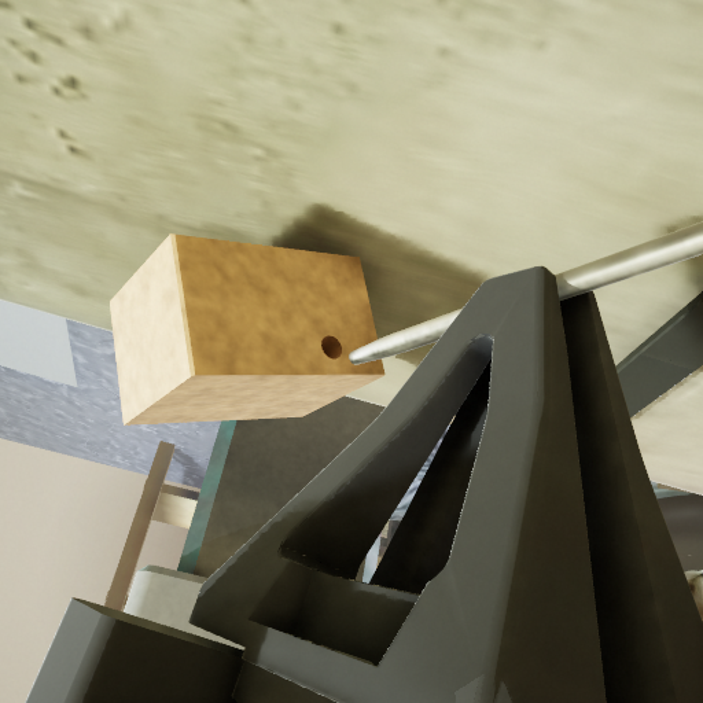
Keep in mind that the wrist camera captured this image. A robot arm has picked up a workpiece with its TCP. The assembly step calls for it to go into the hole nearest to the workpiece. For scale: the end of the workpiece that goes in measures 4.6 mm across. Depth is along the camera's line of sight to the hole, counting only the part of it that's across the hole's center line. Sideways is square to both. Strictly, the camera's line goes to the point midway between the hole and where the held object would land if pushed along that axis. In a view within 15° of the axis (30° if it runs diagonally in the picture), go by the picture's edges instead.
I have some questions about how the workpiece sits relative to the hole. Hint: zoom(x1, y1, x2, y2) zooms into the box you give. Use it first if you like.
zoom(270, 260, 450, 440)
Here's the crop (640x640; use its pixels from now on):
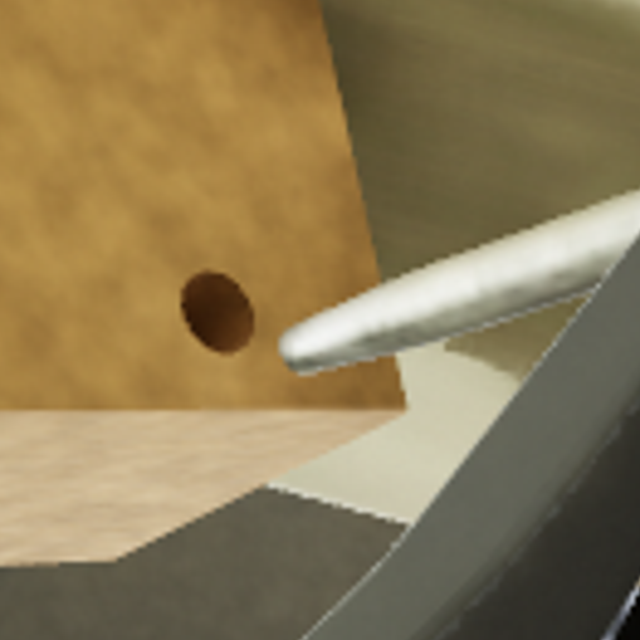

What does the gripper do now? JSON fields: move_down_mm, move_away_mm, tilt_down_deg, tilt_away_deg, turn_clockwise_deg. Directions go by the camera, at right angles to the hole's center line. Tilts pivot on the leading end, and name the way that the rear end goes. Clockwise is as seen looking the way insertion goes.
{"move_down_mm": -4.7, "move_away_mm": -2.8, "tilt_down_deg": -7, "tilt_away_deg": 1, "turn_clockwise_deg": 0}

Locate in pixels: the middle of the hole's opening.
[218, 312]

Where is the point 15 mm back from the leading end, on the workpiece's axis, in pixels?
[456, 295]

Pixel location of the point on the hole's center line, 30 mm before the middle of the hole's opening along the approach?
[522, 131]

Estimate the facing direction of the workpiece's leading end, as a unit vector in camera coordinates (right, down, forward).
[-0.63, 0.23, 0.74]

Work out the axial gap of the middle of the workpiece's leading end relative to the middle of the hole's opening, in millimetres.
2

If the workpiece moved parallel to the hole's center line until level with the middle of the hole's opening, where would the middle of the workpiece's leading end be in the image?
[281, 359]

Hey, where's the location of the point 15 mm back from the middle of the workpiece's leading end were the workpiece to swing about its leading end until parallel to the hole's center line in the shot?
[445, 269]

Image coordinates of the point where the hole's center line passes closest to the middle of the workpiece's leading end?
[234, 302]
